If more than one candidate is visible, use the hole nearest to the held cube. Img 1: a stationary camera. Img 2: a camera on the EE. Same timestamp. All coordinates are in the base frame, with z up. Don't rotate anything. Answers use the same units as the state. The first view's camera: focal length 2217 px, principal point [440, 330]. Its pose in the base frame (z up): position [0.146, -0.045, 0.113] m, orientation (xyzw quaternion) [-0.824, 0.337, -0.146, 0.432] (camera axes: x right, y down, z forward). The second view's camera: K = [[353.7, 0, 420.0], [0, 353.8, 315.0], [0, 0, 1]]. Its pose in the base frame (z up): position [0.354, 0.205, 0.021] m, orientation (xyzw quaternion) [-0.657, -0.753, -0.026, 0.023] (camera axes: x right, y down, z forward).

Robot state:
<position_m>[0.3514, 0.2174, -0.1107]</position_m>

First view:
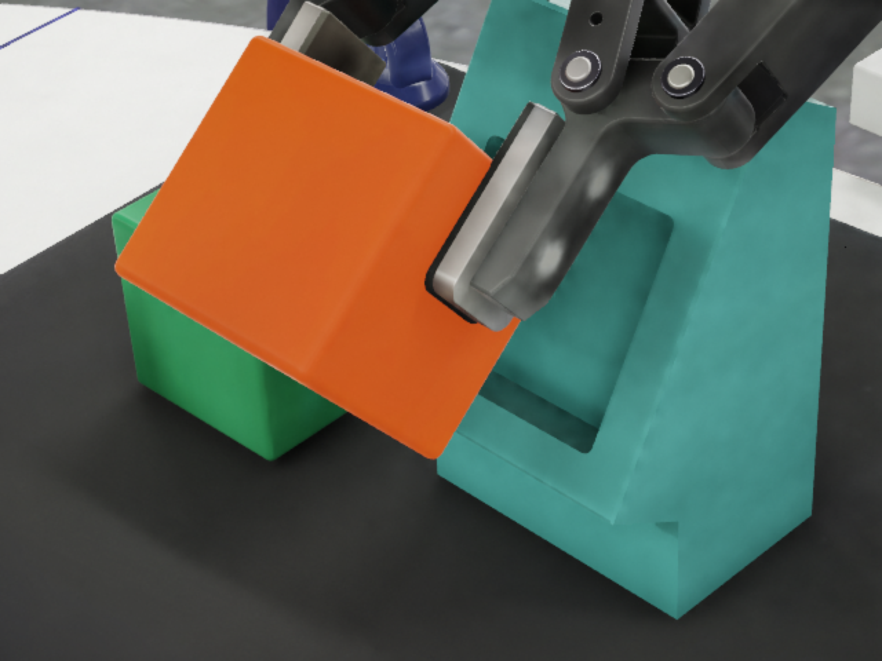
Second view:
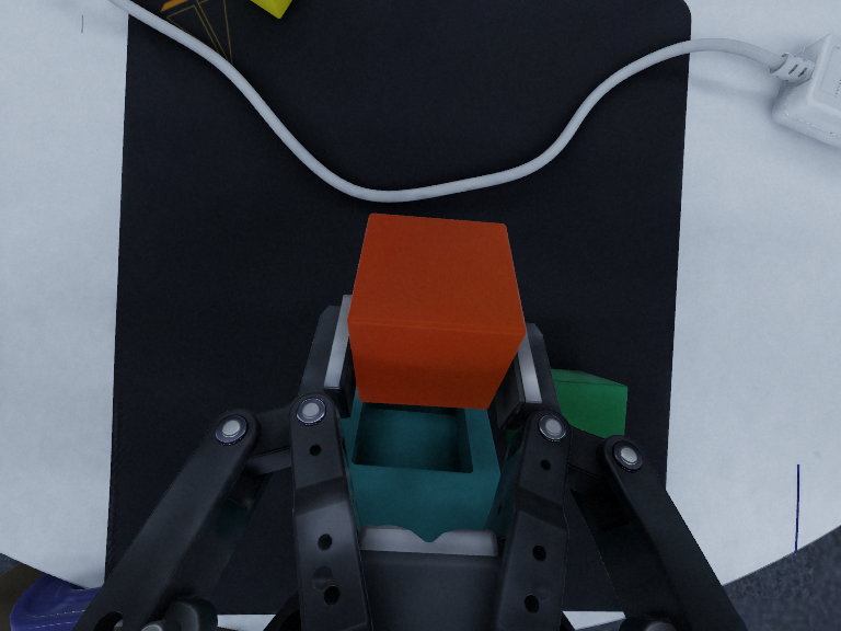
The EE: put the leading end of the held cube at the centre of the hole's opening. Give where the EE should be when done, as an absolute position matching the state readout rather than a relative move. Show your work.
Now at [0.3514, 0.2174, -0.1107]
Move by [0.0343, 0.0008, -0.0168]
x: 0.3514 + 0.0343 = 0.3857
y: 0.2174 + 0.0008 = 0.2182
z: -0.1107 - 0.0168 = -0.1275
Answer: [0.3857, 0.2182, -0.1275]
